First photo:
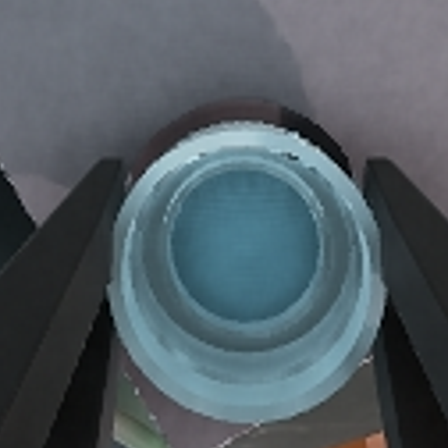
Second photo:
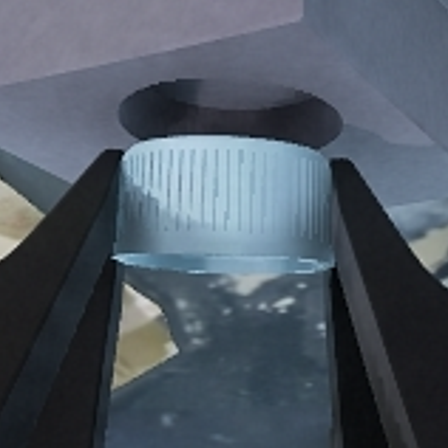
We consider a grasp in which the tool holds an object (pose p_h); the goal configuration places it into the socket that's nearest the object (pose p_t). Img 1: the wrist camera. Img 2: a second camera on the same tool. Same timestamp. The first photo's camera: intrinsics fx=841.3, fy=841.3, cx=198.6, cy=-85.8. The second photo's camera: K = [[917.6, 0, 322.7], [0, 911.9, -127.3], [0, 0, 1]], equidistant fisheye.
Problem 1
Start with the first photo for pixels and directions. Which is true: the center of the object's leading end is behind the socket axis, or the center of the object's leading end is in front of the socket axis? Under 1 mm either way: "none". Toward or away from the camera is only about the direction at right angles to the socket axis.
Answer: none

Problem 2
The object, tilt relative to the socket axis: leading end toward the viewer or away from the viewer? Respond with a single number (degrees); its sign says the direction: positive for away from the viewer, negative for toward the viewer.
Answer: 7.9

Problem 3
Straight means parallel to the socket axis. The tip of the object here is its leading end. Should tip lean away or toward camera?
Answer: toward

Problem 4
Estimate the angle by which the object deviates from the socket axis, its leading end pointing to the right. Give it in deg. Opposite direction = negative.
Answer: 0.3

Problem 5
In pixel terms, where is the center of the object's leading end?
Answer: (244, 238)

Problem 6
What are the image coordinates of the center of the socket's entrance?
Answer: (242, 221)

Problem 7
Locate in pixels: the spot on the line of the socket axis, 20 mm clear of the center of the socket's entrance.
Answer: (244, 285)

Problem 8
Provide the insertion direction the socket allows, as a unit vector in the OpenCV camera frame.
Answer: [0.04, 0.00, 1.00]

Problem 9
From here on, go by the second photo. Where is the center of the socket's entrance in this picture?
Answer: (229, 124)

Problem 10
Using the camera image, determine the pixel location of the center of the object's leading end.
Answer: (226, 158)

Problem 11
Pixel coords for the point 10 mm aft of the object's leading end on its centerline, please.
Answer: (224, 224)

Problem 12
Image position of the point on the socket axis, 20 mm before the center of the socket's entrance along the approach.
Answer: (224, 253)

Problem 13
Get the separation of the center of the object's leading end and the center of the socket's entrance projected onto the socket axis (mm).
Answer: 5.4

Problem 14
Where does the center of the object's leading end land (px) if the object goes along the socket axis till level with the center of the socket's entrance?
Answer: (227, 124)

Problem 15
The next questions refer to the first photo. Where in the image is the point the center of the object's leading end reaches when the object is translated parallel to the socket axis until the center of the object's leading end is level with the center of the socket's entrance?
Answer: (244, 223)
